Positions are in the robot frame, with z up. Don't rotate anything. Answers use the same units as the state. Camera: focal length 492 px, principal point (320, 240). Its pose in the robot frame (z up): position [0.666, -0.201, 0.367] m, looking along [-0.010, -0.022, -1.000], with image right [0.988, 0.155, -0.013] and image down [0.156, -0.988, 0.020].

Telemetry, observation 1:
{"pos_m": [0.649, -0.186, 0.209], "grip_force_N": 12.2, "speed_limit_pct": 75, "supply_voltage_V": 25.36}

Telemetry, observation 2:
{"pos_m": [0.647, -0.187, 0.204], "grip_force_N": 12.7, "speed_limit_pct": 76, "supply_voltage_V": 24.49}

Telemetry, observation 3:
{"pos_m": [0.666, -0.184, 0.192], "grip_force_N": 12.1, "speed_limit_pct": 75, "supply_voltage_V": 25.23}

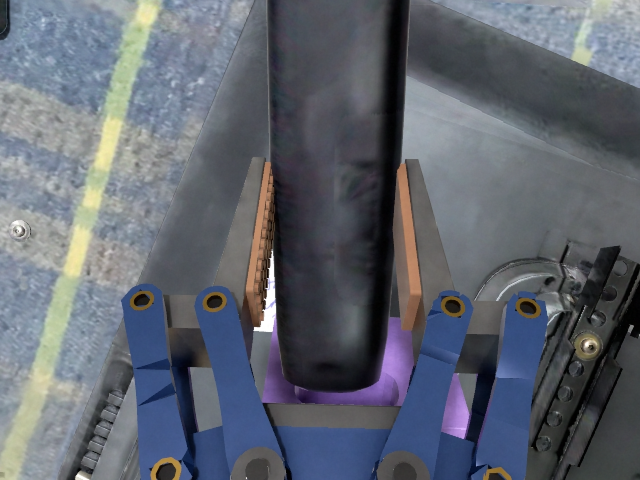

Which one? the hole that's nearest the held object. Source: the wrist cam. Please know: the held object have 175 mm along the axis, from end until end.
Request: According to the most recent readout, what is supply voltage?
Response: 25.23 V
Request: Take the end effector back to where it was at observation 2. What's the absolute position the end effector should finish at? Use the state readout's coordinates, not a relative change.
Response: [0.647, -0.187, 0.204]
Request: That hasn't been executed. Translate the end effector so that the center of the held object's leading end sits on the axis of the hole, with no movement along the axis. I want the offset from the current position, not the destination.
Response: [0.007, 0.002, -0.002]
